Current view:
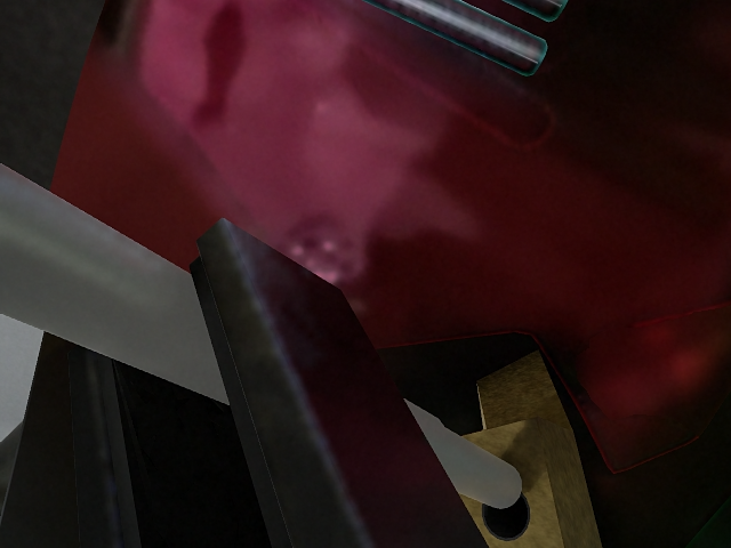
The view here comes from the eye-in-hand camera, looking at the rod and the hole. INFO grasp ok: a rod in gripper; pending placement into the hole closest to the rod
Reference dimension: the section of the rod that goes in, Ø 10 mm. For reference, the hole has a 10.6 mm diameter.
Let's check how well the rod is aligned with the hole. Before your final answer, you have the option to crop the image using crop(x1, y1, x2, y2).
crop(410, 388, 570, 548)
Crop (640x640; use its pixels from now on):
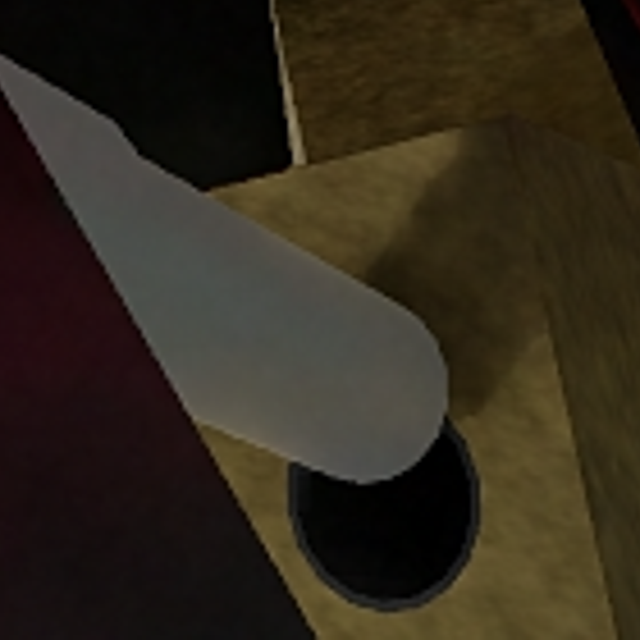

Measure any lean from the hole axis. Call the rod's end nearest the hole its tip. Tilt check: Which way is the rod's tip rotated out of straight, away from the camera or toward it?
The tip is rotated 4° away from the camera.

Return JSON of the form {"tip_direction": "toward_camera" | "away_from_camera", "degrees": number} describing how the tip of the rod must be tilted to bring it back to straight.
{"tip_direction": "toward_camera", "degrees": 4}
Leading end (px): (368, 390)
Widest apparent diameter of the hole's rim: 207 px
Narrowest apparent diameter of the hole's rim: 174 px
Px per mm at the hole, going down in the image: 19.5
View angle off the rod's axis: 25°
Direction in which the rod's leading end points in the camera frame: [0.56, 0.45, 0.69]
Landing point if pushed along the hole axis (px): (378, 392)
